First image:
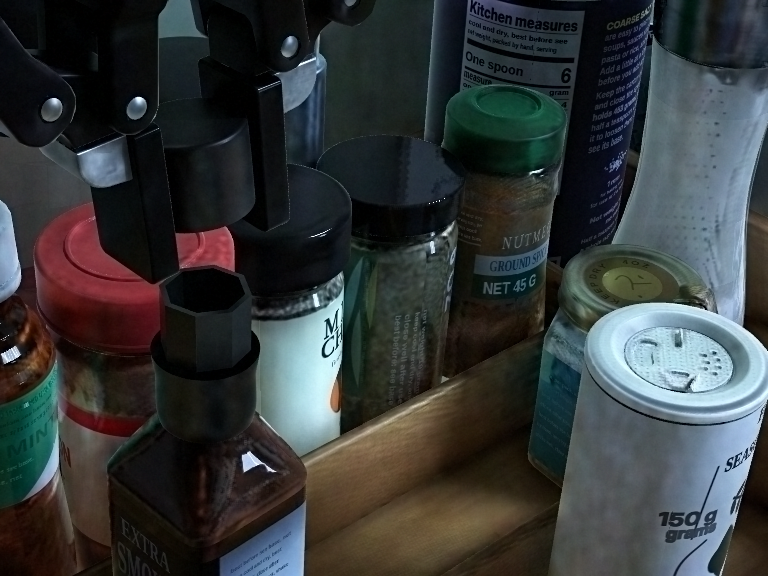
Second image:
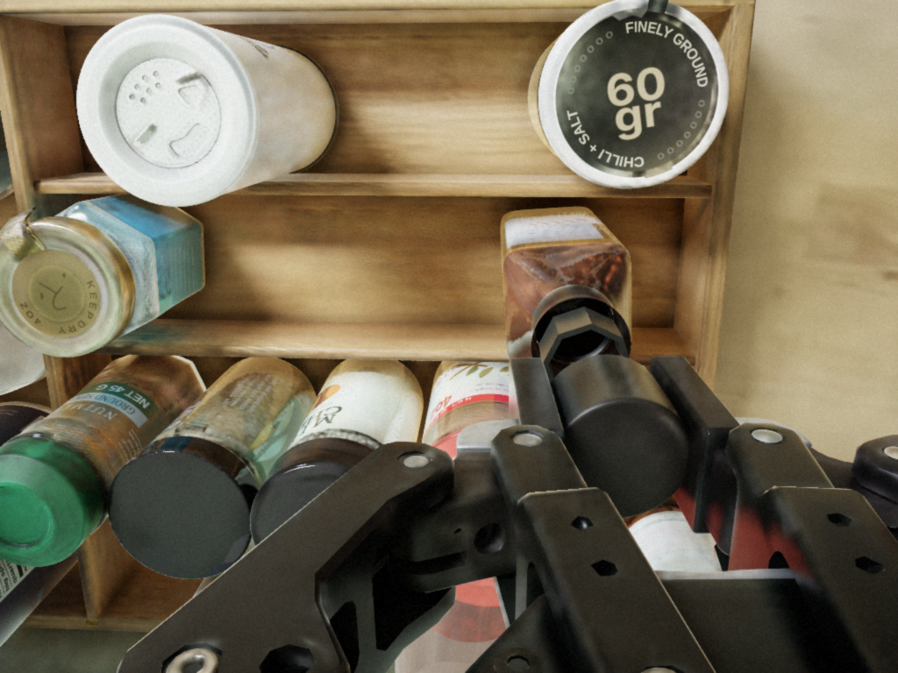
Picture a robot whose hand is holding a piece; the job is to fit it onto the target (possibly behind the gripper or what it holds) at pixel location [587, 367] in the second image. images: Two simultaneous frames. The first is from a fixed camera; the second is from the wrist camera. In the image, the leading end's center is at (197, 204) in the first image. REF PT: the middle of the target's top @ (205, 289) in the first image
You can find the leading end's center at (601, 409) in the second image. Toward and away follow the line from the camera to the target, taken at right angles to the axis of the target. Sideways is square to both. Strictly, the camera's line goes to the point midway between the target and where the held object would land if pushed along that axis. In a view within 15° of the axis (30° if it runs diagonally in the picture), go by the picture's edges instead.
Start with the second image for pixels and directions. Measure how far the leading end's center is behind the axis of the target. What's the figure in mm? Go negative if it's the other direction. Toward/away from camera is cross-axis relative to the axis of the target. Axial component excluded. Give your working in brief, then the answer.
The second image: leading end at (601, 409), target at (587, 367)
The first image: leading end at (197, 204), target at (205, 289)
Let g be the gap along the axis, d the offset away from the second image's camera, and s the offset to the right in the second image
s ≈ -0.2 mm
In the second image it looks 9.5 mm out along the axis: 0.35 g + 0.94 d = 9.5
In the first image it looks 19.0 mm out along the axis: 0.83 g + 0.31 d - 0.47 s = 19.0
Solving: g = 22.1 mm, d = 1.9 mm
Answer: +1.9

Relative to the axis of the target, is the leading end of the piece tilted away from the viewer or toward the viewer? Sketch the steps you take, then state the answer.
Leading end at (601, 409)
20 mm back along its center line: (622, 461)
If it were straight, that would be at (615, 450)
The difference has a component of 12.9 px away from the viewer
At about 4.84 px/mm, that's 12.9 / 4.84 = 2.7 mm
Its rear end leans asin(2.7 / 20) = 8° that way, so its leading end points toward the viewer
Answer: Toward

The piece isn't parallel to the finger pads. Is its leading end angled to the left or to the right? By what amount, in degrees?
0 degrees
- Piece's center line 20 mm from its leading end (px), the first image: (184, 123)
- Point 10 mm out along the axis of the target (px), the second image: (592, 381)
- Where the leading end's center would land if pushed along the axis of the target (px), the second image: (588, 374)
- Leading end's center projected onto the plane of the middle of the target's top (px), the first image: (199, 286)
